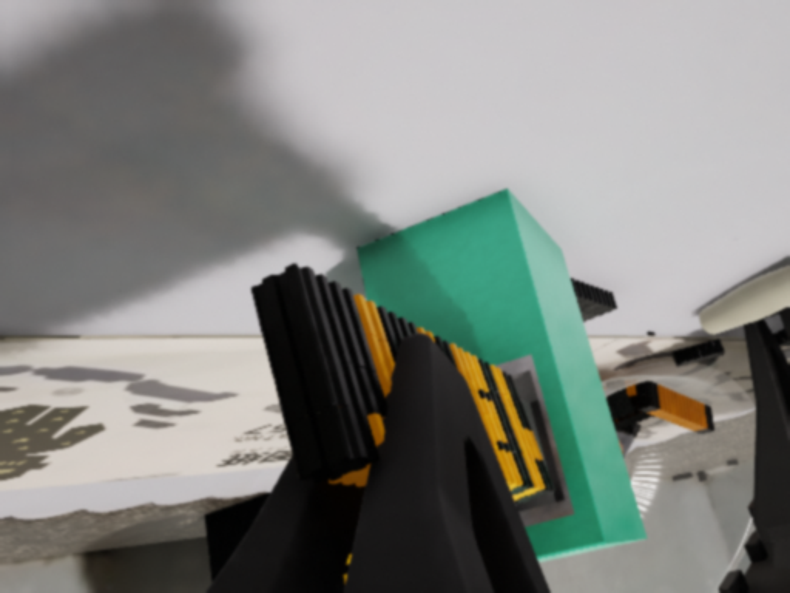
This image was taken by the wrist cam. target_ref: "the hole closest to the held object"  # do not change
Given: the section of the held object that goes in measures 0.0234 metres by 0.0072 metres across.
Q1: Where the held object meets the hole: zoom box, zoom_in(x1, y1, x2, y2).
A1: zoom_in(300, 253, 640, 593)
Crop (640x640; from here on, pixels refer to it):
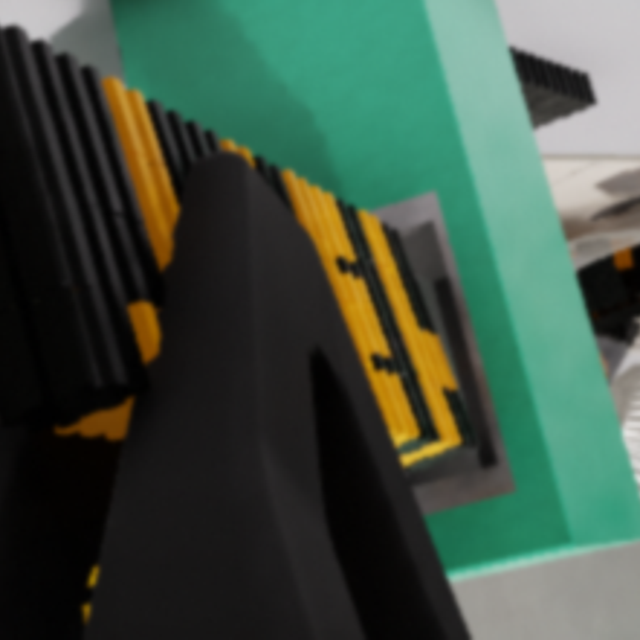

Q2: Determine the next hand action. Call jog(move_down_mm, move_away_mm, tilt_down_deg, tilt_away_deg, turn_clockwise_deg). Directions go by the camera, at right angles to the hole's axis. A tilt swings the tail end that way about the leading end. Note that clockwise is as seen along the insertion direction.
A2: jog(0.0, -0.1, 1, -1, 7)

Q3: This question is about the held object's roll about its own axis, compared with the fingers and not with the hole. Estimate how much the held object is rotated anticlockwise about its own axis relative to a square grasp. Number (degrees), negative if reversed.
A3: +7.4
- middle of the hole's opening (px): (422, 351)
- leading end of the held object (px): (409, 347)
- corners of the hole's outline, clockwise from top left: (350, 245), (433, 219), (499, 465), (409, 487)
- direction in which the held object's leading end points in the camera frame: [0.44, 0.25, 0.86]
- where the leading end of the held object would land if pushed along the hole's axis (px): (420, 351)
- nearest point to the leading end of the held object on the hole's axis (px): (410, 348)
